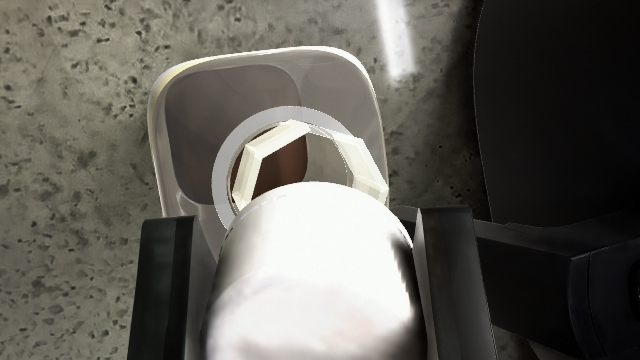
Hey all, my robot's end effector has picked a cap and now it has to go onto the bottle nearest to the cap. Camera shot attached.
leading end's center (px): [318, 266]
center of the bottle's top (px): [316, 199]
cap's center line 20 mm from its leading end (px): [314, 349]
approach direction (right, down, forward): [-0.21, -0.13, 0.97]
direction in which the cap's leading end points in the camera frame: [0.02, -0.44, 0.90]
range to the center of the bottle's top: 11.8 cm

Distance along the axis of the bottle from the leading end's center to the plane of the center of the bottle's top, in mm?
Can't tell exactly when looking along the axis: roughly 3 to 16 mm. A side view would help.
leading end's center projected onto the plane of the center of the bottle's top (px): [306, 252]

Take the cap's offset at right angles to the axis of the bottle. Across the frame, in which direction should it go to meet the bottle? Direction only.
right

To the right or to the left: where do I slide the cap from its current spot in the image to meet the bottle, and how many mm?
To the right, 1.8 mm

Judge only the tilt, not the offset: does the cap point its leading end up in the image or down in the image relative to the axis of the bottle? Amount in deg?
up, 19 degrees

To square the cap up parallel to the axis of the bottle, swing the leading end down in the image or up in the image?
down

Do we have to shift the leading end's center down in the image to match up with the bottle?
no

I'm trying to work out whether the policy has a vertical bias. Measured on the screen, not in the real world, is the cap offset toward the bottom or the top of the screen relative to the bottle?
Bottom
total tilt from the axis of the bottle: 23 degrees
